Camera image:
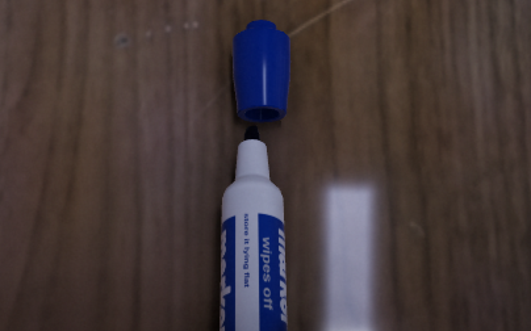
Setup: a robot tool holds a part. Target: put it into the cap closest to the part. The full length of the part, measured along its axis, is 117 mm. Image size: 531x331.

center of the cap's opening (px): (262, 114)
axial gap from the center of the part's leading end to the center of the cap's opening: 2.1 mm
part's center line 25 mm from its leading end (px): (250, 194)
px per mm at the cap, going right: 3.2
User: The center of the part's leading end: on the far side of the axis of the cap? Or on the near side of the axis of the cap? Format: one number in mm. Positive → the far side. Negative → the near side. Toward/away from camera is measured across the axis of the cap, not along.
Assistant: 3.3
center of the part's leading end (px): (250, 124)
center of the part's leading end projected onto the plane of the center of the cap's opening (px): (250, 118)
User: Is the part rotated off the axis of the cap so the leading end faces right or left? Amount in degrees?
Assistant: 0.1° left
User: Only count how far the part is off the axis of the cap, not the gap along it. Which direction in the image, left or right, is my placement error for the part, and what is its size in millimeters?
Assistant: Left, 3.7 mm
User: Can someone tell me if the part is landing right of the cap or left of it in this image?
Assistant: It's landing left of it.
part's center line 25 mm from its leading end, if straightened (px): (250, 203)
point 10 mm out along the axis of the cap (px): (262, 146)
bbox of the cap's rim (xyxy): [245, 108, 279, 120]
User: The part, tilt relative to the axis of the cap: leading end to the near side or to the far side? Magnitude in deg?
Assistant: 17.3° to the far side
